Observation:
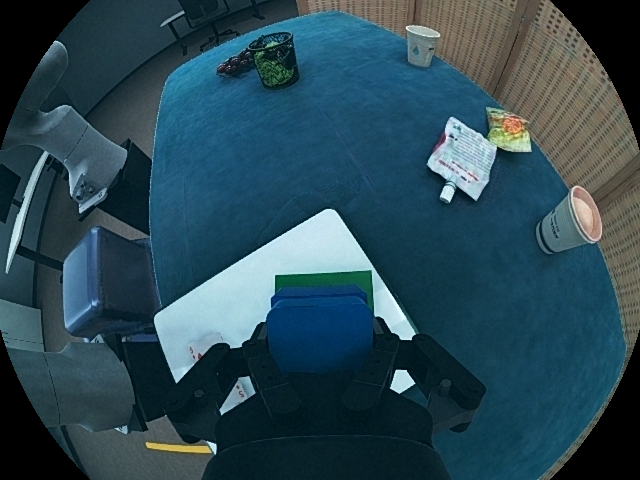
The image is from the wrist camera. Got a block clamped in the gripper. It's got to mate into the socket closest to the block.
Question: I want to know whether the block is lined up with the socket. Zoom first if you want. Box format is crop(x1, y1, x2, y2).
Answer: crop(260, 240, 400, 380)
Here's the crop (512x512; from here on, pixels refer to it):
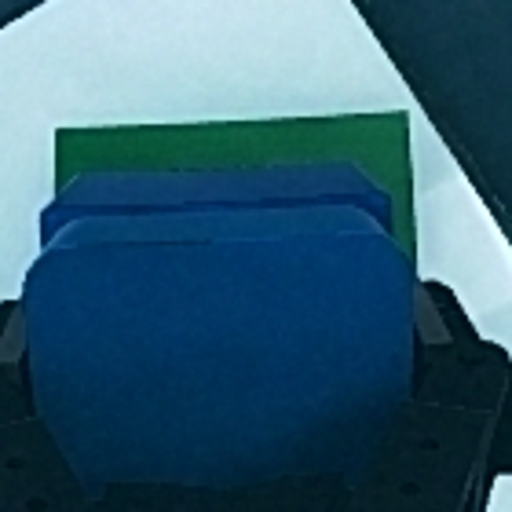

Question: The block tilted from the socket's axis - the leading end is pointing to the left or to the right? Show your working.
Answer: Leading end at (221, 303)
50 mm back along its center line: (223, 396)
If it were straight, that would be at (183, 311)
The difference has a component of 37.8 px to the right
At about 5.93 px/mm, that's 37.8 / 5.93 = 6.4 mm
Its back end leans asin(6.4 / 50) = 7° that way, so its leading end points to the left
So: Left

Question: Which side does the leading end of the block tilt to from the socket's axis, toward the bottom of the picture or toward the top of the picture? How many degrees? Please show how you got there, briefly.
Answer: Leading end at (221, 303)
50 mm back along its center line: (223, 396)
If it were straight, that would be at (183, 311)
The difference has a component of 85.4 px toward the bottom of the picture
At about 5.8 px/mm, that's 85.4 / 5.8 = 14.7 mm
Its back end leans asin(14.7 / 50) = 17° that way, so its leading end points toward the top of the picture
So: Up, 17°

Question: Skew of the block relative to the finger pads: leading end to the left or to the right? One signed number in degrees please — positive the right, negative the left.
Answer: 0

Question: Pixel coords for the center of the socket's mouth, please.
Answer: (230, 300)

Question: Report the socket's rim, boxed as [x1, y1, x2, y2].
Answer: [98, 161, 371, 429]

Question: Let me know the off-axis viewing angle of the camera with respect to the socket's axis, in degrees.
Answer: 7°

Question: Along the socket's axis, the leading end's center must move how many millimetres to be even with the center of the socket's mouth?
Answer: Unclear from nearly end-on: roughly 4 to 26 mm. A side view would settle it.

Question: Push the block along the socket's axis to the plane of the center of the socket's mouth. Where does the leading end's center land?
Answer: (231, 301)

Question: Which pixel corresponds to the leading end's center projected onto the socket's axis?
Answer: (220, 302)
